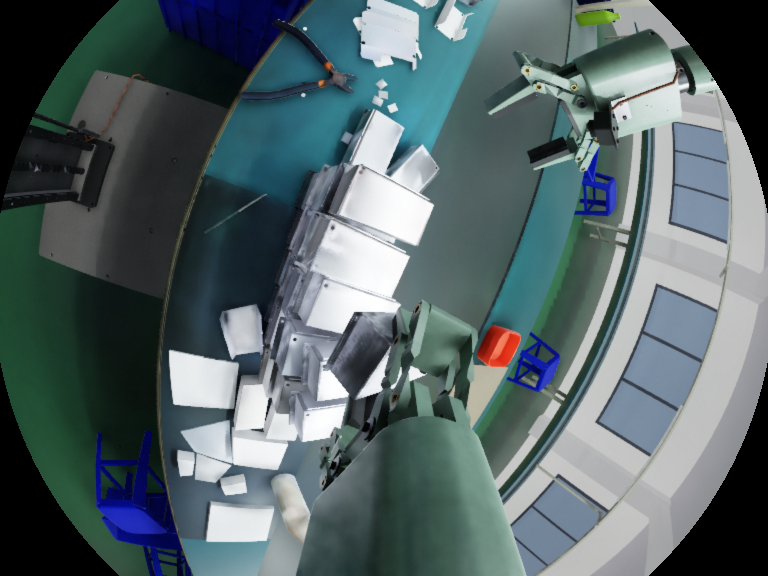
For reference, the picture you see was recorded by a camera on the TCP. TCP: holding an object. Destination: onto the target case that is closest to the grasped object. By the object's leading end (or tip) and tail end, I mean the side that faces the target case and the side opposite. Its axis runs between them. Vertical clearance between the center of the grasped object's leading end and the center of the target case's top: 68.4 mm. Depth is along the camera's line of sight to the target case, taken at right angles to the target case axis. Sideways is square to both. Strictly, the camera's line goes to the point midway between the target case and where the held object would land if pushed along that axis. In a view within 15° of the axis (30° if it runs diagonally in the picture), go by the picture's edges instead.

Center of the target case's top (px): (356, 314)
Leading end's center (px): (386, 338)
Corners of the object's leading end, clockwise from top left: (354, 311), (433, 312), (405, 354), (322, 370)
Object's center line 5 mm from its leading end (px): (390, 342)
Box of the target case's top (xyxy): [306, 280, 400, 338]
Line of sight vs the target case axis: 35.0°
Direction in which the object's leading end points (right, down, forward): [-0.64, -0.55, 0.54]
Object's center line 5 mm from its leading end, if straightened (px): (389, 341)
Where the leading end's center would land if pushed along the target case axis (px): (352, 307)
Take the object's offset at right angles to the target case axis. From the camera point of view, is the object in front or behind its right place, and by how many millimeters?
In front, 9.9 mm
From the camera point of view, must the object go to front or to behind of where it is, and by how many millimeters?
To behind, 9.9 mm
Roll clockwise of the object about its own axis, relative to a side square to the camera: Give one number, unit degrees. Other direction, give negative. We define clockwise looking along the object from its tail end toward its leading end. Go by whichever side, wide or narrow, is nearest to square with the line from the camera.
-28.0
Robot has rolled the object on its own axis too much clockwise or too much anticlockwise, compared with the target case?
anticlockwise
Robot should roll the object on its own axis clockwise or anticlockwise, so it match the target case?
clockwise
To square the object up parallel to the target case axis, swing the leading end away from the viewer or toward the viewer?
Away
